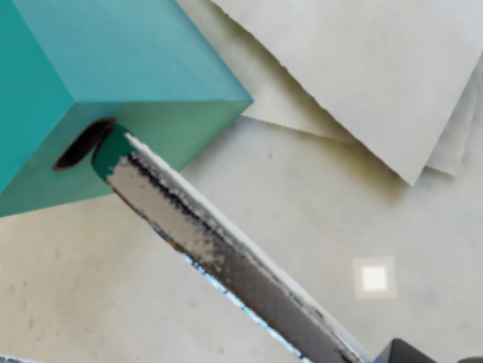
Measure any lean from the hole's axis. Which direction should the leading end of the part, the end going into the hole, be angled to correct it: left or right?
right

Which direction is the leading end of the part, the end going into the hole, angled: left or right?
left

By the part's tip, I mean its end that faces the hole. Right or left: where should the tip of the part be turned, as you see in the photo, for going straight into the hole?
right

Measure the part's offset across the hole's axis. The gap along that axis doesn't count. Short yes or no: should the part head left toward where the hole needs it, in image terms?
Yes

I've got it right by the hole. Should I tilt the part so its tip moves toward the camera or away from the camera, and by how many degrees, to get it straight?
Tip toward the camera, 16°

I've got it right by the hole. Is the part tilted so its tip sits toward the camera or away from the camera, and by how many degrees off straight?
Tip away from the camera, 16°

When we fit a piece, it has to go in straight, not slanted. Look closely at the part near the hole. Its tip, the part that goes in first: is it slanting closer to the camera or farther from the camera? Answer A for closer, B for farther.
B
